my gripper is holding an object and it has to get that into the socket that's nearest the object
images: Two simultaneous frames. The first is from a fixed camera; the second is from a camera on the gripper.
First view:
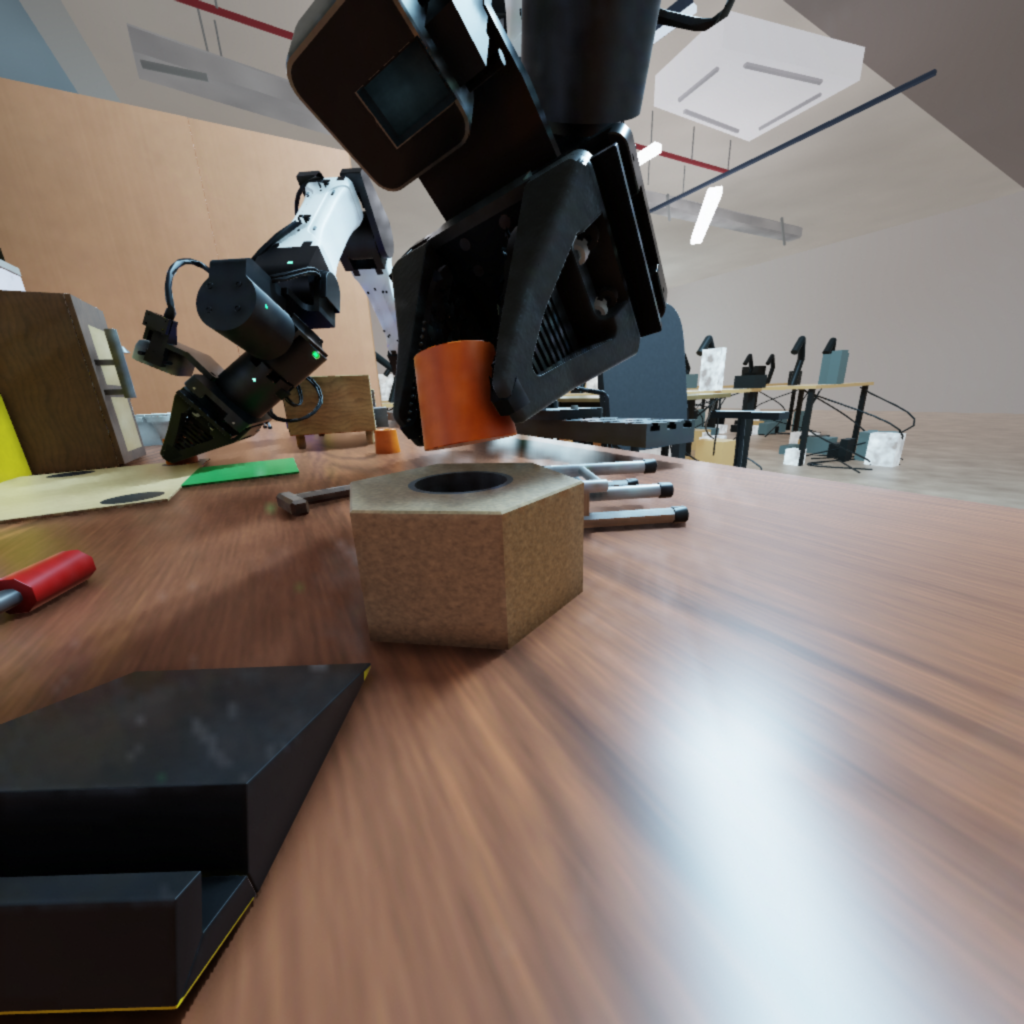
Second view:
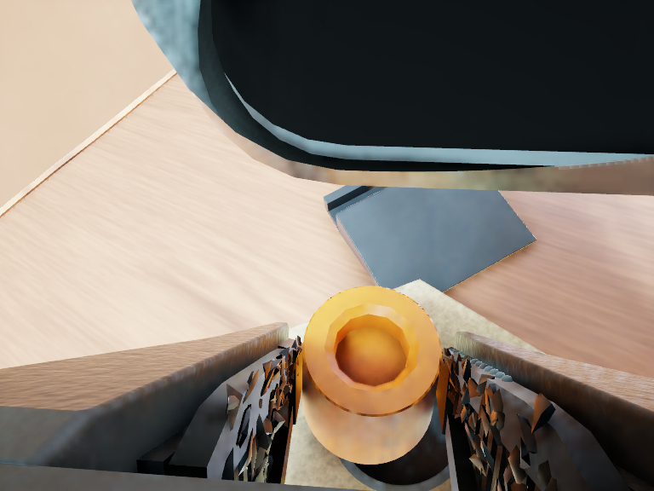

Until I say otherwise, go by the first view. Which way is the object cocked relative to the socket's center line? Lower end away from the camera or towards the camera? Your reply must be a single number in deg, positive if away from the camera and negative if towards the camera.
-9
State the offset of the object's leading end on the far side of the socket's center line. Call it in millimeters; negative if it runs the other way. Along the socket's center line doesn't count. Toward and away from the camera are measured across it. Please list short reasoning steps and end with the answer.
The first view: lower end at (471, 442), socket at (461, 481)
The second view: lower end at (367, 393), socket at (398, 416)
Let g be the gap along the axis, d the offset away from the first view's camera, and s the offset to the right in the first view
s ≈ 4.2 mm
In the first view it looks 12.0 mm out along the axis: 0.98 g + 0.21 d = 12.0
In the second view it looks 6.6 mm out along the axis: 0.33 g - 0.89 d - 0.31 s = 6.6
Solving: g = 13.1 mm, d = -4.0 mm
=> -4.0
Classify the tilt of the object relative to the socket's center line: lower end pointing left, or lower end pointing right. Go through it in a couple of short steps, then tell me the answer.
Lower end at (471, 442)
20 mm back along its center line: (459, 379)
If it were straight, that would be at (466, 377)
The difference has a component of 7.9 px left
At about 3.24 px/mm, that's 7.9 / 3.24 = 2.4 mm
Its upper end leans asin(2.4 / 20) = 7° that way, so its lower end points right
=> Right
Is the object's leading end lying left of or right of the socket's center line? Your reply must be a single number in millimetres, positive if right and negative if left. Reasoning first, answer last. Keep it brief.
Lower end at (471, 442), socket at (461, 481)
Gap along the axis ≈ 13.2 mm
Pushed straight in, it lands at (474, 483)
Its miss has a component of 12.7 px right
Scale that way ≈ 3.01 px/mm
Offset = 12.7 / 3.01 = 4.2 mm
=> +4.2
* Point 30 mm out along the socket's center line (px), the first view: (454, 388)
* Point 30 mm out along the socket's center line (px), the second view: (382, 365)
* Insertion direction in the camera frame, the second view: [0.22, 0.61, 0.76]
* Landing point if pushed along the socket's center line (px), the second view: (375, 413)
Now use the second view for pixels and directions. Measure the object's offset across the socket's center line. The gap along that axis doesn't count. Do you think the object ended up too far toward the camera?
No
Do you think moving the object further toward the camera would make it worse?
No
